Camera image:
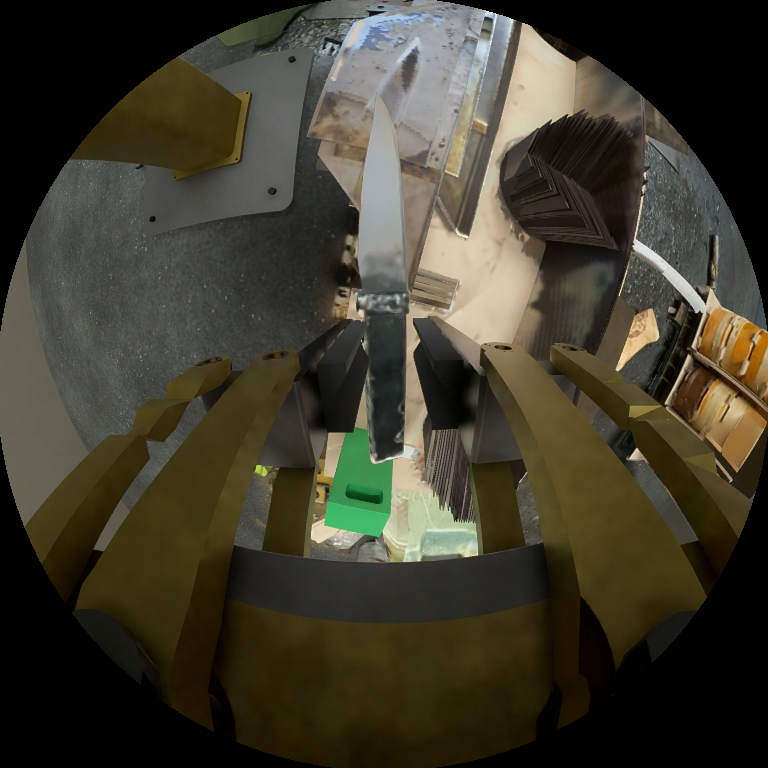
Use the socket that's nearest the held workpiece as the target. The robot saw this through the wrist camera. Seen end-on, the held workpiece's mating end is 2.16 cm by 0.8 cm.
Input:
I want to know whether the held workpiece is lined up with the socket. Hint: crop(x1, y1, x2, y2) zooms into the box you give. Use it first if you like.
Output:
crop(310, 360, 520, 570)
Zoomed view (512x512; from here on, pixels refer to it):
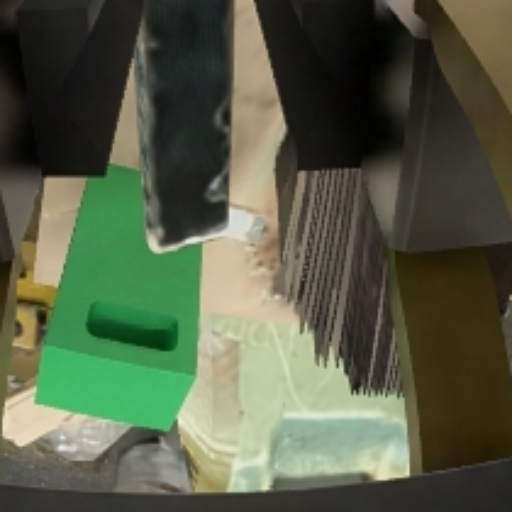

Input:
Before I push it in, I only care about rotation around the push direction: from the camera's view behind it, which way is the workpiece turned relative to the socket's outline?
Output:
Counterclockwise

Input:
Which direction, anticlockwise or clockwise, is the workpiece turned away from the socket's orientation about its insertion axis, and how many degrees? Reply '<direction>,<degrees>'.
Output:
anticlockwise,21.5

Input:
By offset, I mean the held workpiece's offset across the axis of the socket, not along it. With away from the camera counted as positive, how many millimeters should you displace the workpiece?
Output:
-5 mm

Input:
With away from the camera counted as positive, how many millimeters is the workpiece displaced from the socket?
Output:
5 mm

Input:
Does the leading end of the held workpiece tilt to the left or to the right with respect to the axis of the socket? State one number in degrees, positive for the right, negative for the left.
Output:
15.3

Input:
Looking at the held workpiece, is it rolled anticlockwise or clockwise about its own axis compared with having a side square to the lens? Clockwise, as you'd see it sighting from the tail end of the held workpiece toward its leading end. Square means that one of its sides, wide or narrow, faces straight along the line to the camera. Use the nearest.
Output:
anticlockwise

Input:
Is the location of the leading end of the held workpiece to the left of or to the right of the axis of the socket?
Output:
right

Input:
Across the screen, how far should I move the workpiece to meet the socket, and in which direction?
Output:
6 mm to the left
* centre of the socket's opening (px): [133, 326]
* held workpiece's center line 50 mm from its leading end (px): [183, 72]
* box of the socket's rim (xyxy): [86, 301, 178, 351]
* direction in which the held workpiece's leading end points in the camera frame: [0.02, 0.88, 0.47]
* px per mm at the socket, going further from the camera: 2.6
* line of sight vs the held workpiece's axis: 46.1°
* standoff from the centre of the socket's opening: 36 mm
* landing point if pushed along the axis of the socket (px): [157, 321]
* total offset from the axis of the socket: 8 mm
